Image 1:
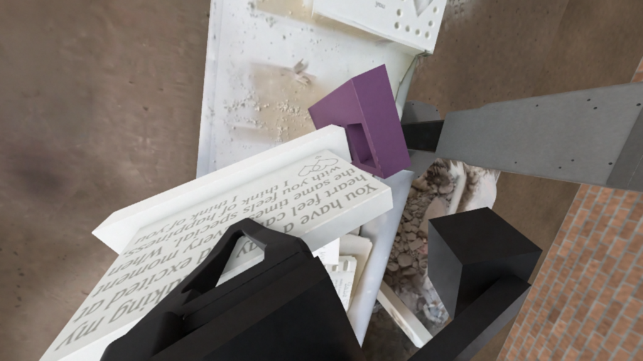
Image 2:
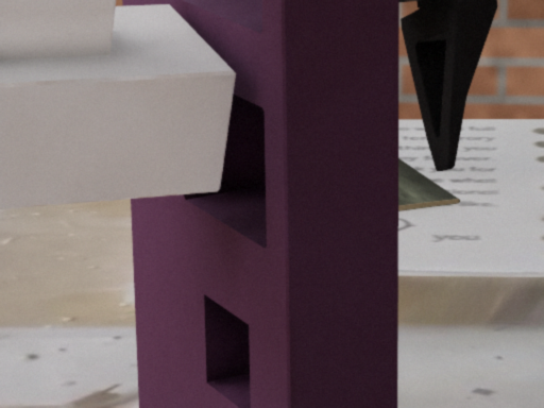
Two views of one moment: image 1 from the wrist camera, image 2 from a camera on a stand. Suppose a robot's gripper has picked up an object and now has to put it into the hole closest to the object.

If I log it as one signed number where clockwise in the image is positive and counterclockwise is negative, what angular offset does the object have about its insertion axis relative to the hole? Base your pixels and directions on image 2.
11.4°
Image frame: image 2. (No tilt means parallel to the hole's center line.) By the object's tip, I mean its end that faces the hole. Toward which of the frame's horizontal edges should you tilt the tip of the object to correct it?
Toward the top edge
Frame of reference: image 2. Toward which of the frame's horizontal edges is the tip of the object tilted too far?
Toward the bottom edge
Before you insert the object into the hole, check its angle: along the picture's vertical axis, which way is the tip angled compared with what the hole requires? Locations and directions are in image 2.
Down
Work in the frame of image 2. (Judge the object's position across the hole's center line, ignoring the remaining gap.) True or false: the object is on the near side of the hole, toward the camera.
True
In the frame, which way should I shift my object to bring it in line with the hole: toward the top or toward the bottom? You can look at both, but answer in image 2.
bottom
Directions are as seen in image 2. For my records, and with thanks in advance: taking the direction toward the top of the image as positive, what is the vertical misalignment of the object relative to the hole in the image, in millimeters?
+17 mm
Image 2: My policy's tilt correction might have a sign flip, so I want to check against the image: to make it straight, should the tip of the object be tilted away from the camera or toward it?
The tip should be tilted away from the camera.
